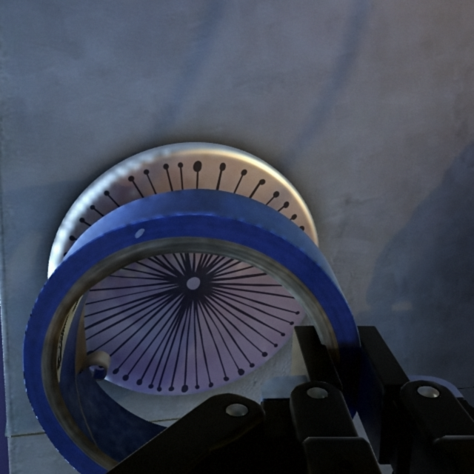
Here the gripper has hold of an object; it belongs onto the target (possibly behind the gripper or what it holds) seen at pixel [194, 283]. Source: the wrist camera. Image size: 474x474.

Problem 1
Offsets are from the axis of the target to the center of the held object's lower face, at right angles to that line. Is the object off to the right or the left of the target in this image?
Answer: The left

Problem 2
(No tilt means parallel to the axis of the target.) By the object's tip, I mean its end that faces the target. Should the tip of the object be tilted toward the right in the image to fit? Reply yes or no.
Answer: no

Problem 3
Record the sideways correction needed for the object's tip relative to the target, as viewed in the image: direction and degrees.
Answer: Left, 13°

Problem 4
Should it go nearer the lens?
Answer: No

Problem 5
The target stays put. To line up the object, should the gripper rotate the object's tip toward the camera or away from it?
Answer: Rotate the tip 8° toward the camera.

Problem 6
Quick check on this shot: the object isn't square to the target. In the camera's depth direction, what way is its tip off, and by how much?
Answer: Away from the camera, 8°
